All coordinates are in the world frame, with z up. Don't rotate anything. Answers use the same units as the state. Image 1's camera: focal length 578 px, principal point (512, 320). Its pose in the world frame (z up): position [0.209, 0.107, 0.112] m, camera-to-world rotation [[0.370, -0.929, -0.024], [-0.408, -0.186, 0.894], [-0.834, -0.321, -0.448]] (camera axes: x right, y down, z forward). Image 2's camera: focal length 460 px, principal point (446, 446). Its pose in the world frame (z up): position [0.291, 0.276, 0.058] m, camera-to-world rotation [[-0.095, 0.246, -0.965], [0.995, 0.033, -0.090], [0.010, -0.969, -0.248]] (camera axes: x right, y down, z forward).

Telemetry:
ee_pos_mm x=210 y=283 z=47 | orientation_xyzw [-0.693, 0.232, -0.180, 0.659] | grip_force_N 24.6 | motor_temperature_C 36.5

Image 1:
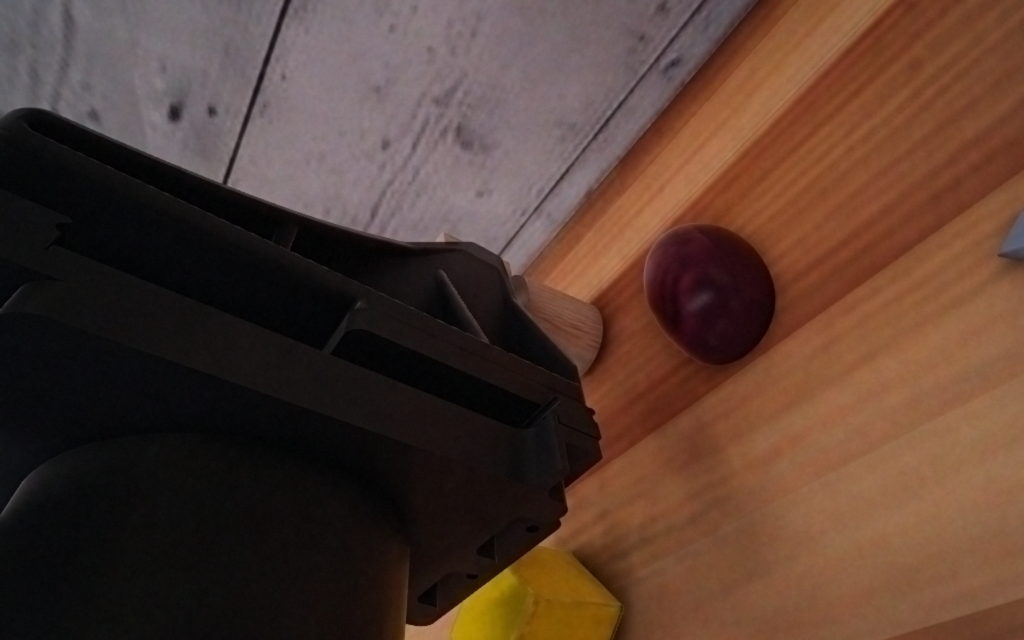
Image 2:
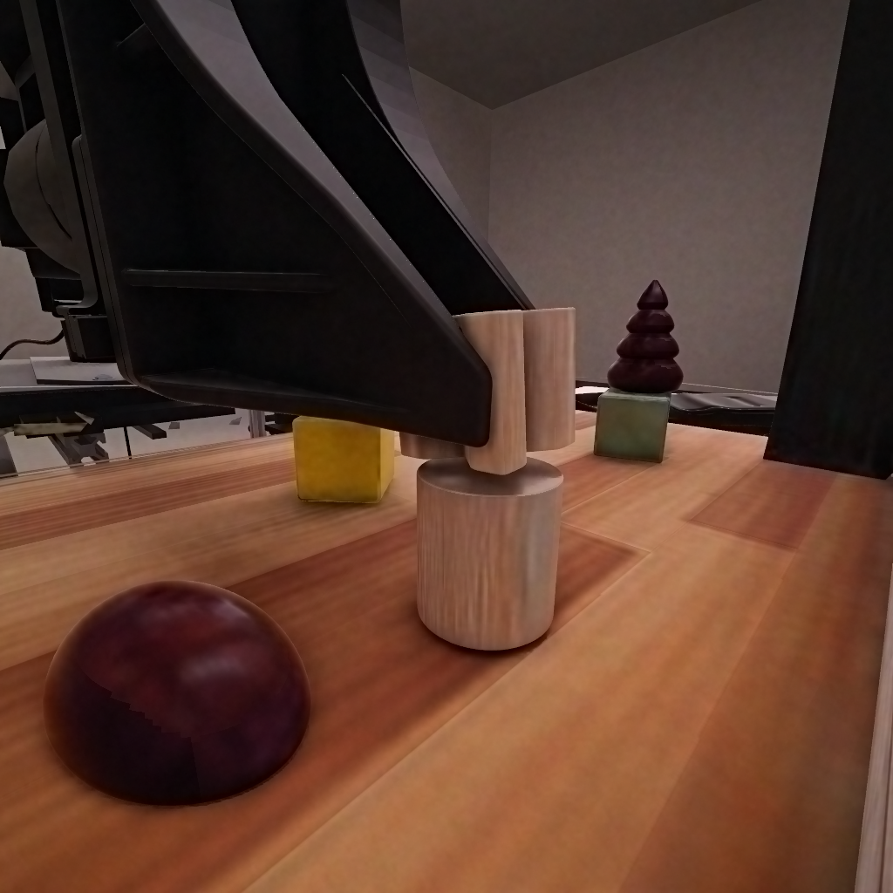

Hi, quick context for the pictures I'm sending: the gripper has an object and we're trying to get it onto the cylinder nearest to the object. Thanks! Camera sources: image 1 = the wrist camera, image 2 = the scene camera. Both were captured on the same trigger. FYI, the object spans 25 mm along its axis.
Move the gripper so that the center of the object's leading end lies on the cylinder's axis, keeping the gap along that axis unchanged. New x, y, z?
x=210 y=283 z=47

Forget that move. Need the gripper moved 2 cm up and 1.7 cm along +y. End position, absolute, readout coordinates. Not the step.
x=210 y=300 z=67
